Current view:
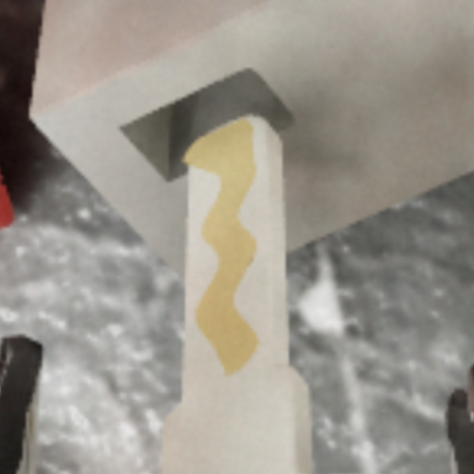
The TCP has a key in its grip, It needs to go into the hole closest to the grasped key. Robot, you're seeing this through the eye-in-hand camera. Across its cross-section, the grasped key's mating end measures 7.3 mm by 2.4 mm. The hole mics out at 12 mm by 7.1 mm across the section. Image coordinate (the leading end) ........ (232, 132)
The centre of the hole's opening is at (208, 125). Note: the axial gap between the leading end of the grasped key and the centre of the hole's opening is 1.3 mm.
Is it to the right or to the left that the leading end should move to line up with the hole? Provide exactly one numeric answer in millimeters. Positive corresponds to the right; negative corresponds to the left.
-1.8
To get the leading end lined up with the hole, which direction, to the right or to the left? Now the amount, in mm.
Left, 1.8 mm
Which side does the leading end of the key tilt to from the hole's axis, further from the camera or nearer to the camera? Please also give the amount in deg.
Further, 1.7°
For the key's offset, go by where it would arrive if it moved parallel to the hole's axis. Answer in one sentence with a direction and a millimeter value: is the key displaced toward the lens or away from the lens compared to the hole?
It is displaced 0.7 mm toward the lens.
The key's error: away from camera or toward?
Toward the camera.
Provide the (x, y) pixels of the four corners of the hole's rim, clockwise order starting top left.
(117, 127), (251, 64), (299, 122), (167, 182)
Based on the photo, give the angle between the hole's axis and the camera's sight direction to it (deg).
46.5°
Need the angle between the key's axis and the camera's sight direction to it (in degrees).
45.0°
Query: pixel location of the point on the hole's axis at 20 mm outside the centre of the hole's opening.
(205, 357)
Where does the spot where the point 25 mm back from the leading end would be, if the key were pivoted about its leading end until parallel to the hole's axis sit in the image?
(232, 440)
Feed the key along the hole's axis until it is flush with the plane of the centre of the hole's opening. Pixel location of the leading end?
(232, 118)
